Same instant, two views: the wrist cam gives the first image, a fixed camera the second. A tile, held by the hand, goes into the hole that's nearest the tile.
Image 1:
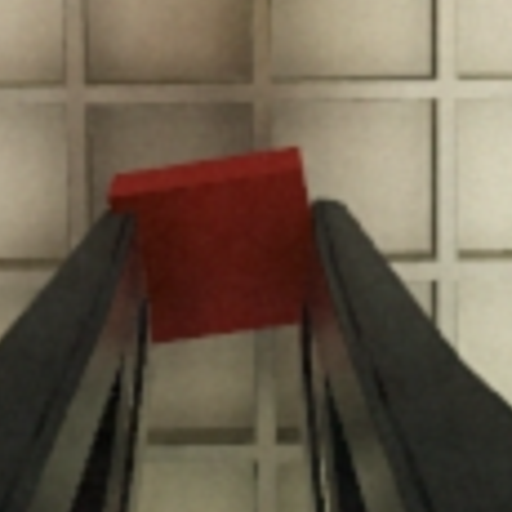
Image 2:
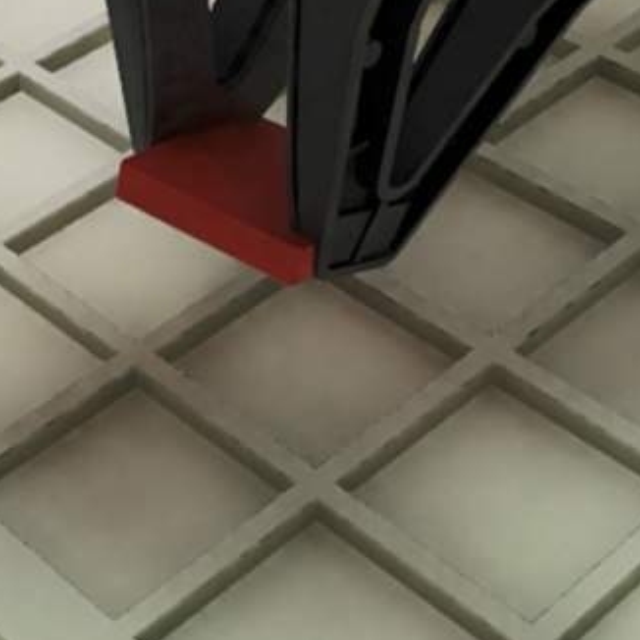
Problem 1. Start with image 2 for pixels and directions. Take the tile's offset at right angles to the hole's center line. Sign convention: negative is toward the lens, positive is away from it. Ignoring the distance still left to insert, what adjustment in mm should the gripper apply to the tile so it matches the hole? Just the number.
-6.4
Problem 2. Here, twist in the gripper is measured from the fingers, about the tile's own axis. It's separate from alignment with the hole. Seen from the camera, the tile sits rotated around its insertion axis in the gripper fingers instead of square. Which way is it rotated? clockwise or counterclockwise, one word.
counterclockwise
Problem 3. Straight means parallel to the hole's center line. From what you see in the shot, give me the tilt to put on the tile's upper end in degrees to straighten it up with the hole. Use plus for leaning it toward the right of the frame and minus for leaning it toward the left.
-12°
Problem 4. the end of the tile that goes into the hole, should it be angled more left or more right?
right
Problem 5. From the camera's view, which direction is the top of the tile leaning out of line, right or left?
Right
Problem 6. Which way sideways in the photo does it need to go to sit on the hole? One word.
right
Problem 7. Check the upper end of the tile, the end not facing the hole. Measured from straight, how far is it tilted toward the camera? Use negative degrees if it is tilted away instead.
-12°
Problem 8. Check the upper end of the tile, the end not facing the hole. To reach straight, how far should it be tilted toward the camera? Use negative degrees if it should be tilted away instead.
12°
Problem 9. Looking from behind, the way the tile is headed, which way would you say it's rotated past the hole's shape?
Counterclockwise.
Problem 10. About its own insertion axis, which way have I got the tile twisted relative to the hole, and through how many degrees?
Counterclockwise, through 10 degrees.
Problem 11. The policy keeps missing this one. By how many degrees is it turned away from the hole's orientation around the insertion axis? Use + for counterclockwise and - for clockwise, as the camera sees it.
10°
